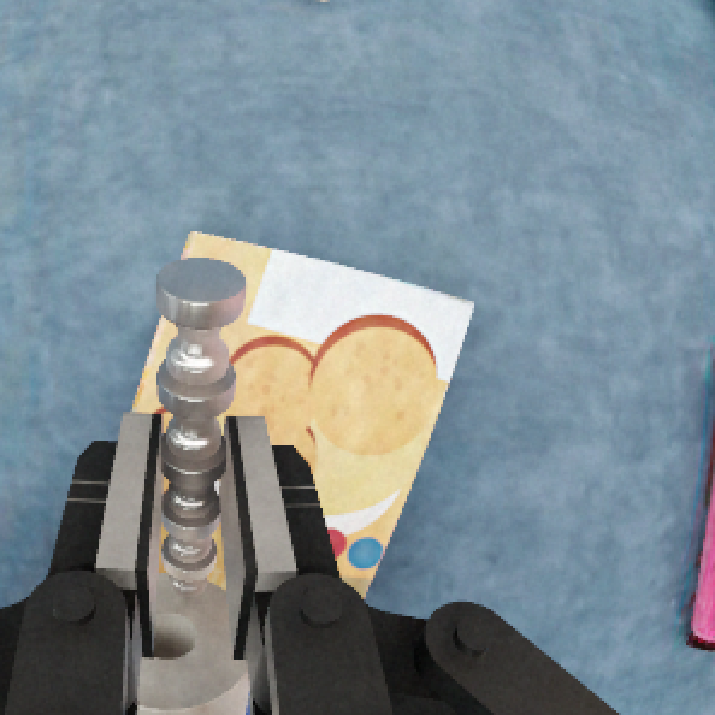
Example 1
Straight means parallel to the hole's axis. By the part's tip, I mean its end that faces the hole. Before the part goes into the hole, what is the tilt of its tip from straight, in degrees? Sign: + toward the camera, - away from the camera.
-14°
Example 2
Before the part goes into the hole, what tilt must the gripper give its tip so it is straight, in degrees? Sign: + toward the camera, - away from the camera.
+14°
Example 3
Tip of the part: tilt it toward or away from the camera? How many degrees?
Toward, 14°
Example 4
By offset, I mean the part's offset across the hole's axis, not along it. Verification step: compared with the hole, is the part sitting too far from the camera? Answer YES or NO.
YES
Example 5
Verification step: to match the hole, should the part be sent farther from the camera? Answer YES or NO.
NO
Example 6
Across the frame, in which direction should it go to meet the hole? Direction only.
left
